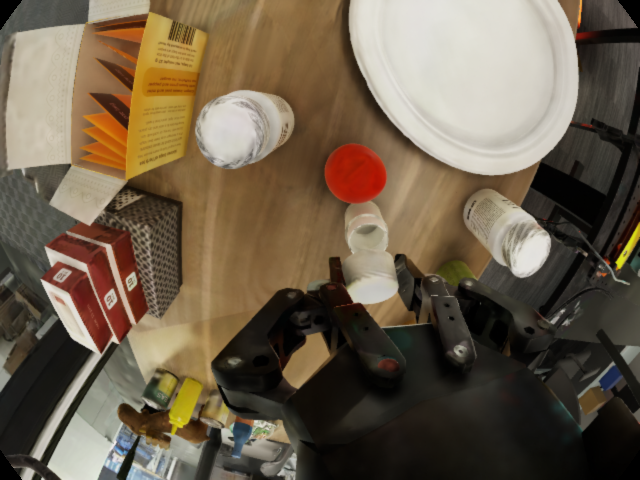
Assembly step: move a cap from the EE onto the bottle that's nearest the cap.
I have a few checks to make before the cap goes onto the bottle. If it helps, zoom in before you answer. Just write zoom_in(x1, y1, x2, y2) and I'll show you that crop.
zoom_in(300, 200, 420, 320)
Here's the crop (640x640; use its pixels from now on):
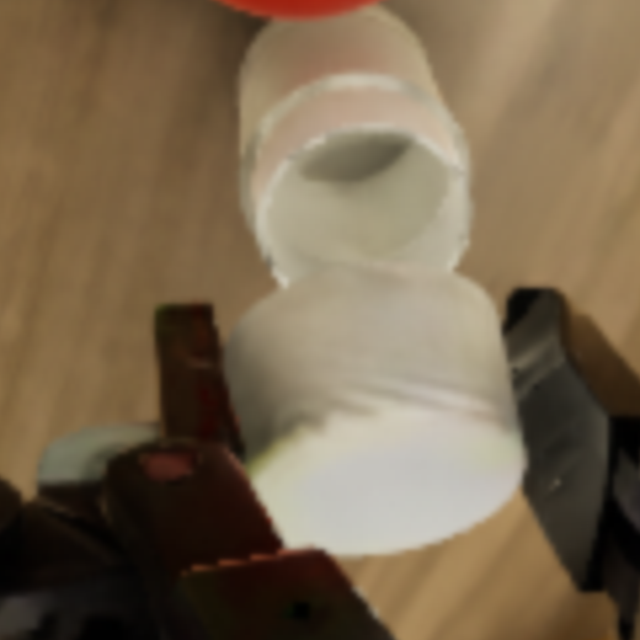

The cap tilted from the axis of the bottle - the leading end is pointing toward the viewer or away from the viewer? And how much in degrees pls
Toward, 22 degrees

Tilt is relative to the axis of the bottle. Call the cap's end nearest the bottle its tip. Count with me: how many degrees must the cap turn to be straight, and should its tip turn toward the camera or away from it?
22 degrees, away from the camera.

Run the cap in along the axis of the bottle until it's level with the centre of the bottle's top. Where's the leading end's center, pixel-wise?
(342, 229)

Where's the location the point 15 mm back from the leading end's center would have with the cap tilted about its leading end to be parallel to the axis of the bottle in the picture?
(373, 423)

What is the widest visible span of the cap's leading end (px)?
278 px

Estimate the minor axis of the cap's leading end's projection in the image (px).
155 px

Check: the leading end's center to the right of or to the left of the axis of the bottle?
Left

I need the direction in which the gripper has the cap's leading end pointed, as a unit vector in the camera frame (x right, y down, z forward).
[-0.03, -0.76, 0.64]

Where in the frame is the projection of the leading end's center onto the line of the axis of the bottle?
(387, 341)

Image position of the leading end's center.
(361, 347)

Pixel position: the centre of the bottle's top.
(365, 224)

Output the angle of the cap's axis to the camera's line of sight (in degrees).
56 degrees

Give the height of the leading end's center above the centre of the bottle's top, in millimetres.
28.8 mm

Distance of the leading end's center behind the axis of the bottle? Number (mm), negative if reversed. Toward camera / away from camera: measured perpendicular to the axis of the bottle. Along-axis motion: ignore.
0.1
